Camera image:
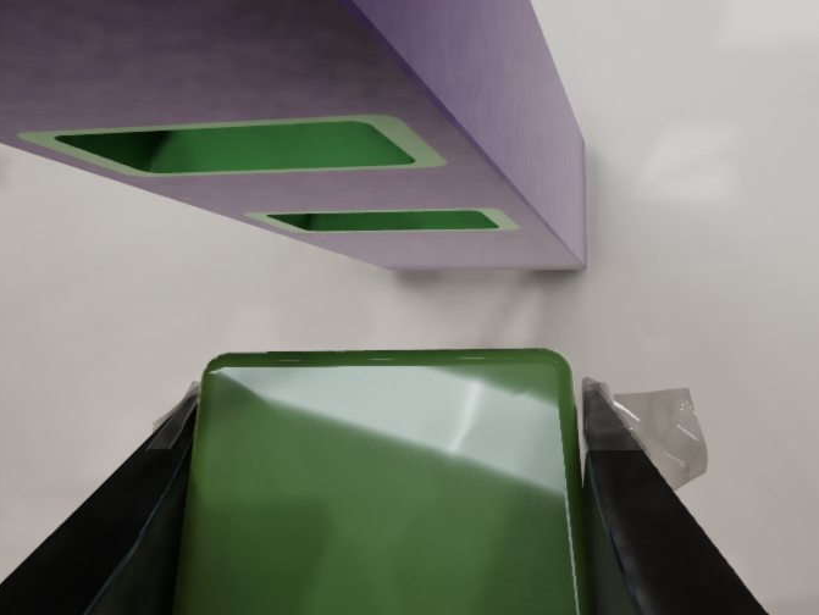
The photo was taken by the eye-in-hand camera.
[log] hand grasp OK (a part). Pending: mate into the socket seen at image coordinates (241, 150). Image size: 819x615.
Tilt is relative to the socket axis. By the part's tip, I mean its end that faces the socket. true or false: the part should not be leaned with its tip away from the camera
true
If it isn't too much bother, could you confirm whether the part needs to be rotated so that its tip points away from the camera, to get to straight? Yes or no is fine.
No
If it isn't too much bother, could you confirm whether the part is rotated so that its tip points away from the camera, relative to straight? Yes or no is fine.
Yes
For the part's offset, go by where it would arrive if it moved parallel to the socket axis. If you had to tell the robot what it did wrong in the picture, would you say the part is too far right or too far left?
I'd say it's too far right.
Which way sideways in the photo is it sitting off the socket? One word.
right
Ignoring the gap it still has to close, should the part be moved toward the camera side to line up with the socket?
No
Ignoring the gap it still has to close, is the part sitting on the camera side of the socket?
Yes
